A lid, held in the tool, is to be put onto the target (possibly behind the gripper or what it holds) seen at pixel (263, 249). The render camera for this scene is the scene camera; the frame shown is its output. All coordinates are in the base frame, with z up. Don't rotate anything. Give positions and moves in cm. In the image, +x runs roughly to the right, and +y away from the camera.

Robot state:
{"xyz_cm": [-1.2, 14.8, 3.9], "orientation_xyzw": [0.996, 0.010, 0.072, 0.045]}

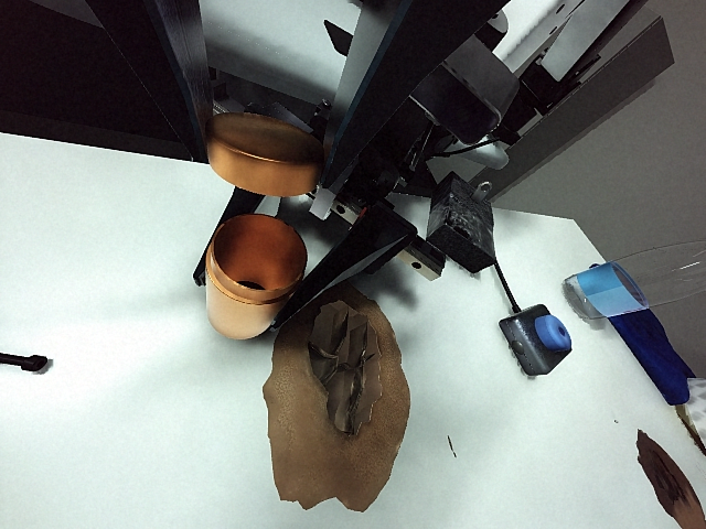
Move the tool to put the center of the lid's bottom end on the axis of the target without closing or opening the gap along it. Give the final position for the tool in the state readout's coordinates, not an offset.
[-0.8, 12.6, 3.9]

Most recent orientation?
[0.996, 0.010, 0.072, 0.045]

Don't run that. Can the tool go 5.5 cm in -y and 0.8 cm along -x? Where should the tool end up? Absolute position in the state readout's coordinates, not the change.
[-2.0, 9.3, 3.9]
